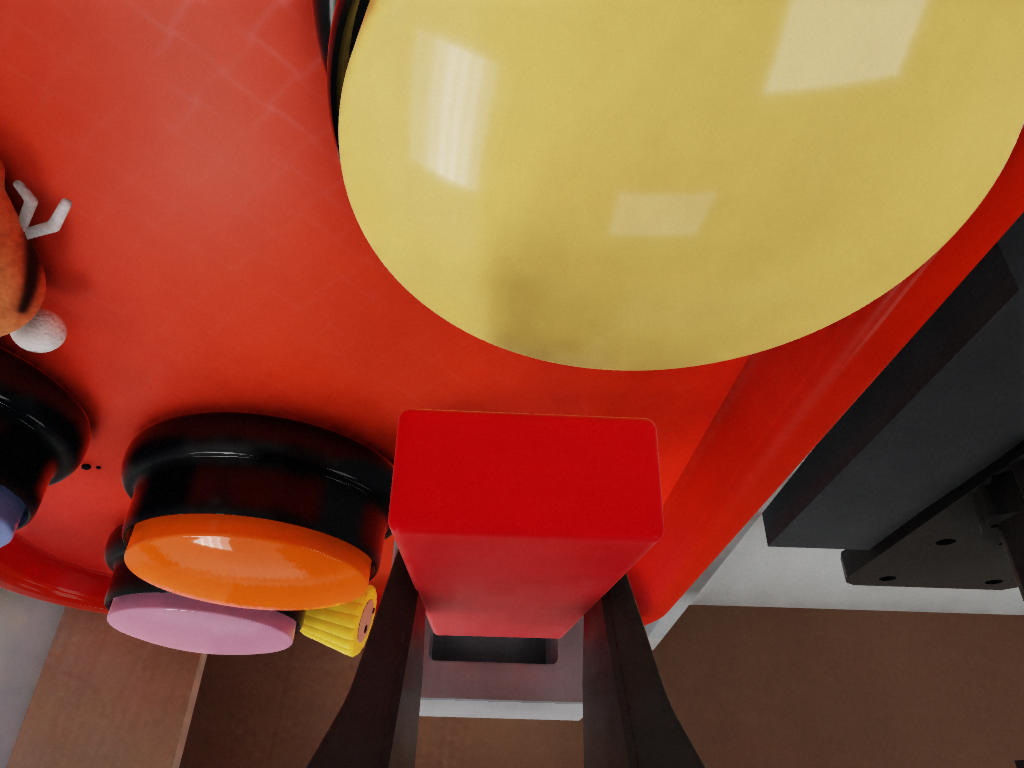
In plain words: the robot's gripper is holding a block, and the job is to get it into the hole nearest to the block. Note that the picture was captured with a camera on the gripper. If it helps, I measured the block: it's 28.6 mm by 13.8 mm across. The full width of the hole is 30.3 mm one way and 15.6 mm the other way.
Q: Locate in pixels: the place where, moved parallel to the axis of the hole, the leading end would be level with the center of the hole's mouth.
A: (495, 621)
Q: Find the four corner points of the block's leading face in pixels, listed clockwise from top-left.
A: (436, 570), (563, 574), (563, 639), (432, 635)
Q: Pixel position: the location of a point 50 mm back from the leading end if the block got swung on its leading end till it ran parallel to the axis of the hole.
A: (519, 521)
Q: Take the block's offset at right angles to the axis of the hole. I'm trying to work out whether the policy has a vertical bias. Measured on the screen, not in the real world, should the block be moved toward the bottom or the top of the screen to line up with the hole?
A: Bottom
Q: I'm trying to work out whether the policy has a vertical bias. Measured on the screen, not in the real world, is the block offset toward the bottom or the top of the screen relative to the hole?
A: Top
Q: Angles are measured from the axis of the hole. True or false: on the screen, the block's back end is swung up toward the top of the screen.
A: False
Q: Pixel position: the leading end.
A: (499, 604)
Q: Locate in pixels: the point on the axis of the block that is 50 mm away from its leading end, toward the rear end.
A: (510, 554)
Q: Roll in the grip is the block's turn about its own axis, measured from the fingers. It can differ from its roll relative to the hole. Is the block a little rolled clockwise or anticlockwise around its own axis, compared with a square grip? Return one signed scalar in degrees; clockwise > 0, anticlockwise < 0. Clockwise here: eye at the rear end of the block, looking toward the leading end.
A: 0
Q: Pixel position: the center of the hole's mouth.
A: (494, 627)
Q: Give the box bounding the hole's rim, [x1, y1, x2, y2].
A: [428, 592, 558, 664]
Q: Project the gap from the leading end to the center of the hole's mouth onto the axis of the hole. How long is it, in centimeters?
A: Hard to tell from nearly end-on: roughly 0.00 to 1.90 cm. A look from the side would help.
